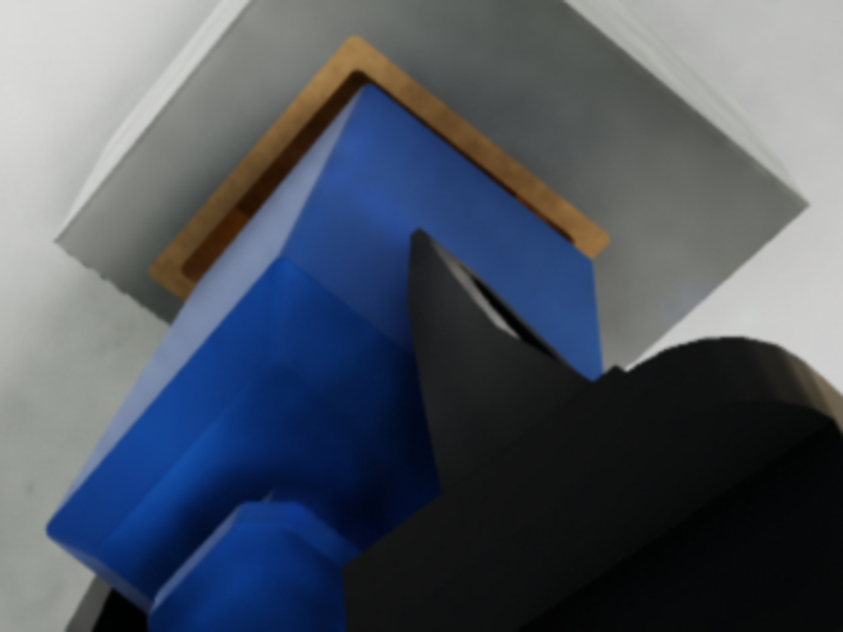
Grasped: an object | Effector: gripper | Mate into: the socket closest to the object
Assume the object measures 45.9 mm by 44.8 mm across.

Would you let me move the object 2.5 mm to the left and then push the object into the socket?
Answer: Not yet. Tilt the object's rear end 6° to the right and 5° away from the viewer, pivoting on its leading end. Then make that move, and guide it straight in.

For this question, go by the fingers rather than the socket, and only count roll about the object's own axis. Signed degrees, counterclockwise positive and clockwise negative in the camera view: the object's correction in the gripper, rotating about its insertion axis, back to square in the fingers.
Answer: -7°

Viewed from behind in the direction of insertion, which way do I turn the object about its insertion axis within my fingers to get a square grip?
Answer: Clockwise

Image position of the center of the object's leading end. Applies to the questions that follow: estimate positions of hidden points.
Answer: (387, 275)

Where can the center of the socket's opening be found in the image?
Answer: (373, 256)

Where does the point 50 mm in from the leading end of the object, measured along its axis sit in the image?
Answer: (342, 436)

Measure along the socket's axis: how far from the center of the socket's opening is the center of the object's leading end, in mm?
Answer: 5.5 mm

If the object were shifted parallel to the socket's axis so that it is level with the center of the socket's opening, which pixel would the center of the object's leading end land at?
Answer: (388, 259)

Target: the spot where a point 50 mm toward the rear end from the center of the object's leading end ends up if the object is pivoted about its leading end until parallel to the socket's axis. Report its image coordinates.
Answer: (383, 468)
